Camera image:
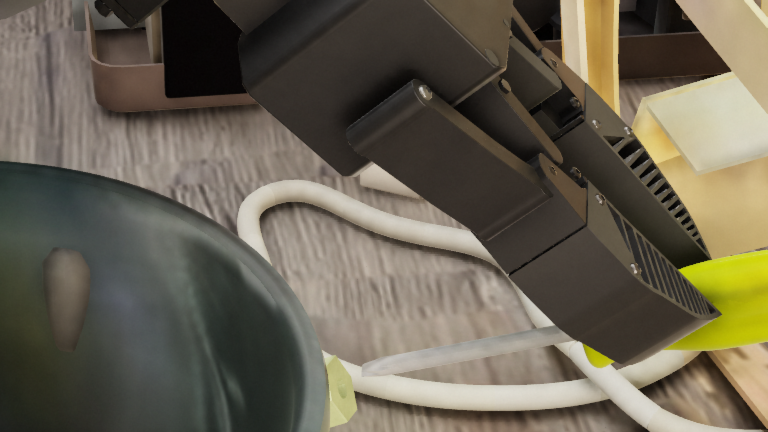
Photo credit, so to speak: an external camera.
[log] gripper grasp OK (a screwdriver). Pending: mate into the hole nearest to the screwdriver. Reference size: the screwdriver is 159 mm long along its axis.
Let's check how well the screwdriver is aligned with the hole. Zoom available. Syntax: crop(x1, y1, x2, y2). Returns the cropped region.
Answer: crop(300, 262, 470, 432)
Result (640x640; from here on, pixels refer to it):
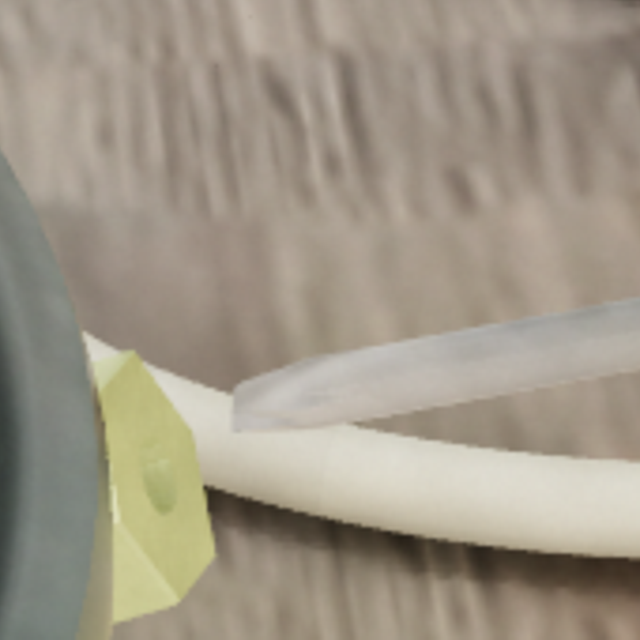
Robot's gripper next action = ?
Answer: Swing the screwdriver's rear end 6.0 deg up in the image and 4.8 deg toward the camera, pivoting on its leading end. Move the screwdriver 3.5 mm down in the image. Then push it straight in.
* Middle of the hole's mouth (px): (157, 475)
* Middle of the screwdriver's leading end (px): (233, 408)
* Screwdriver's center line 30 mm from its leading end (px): (582, 344)
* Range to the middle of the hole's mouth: 54.7 cm
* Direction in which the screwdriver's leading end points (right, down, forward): [-0.95, 0.20, 0.25]
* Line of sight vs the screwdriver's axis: 73.7 deg
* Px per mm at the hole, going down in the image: 12.1
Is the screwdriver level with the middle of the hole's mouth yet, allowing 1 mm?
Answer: No
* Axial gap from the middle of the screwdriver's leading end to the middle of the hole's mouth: 8.3 mm
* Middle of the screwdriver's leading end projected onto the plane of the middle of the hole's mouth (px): (143, 435)
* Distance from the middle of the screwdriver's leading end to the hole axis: 3.5 mm
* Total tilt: 7.7 deg
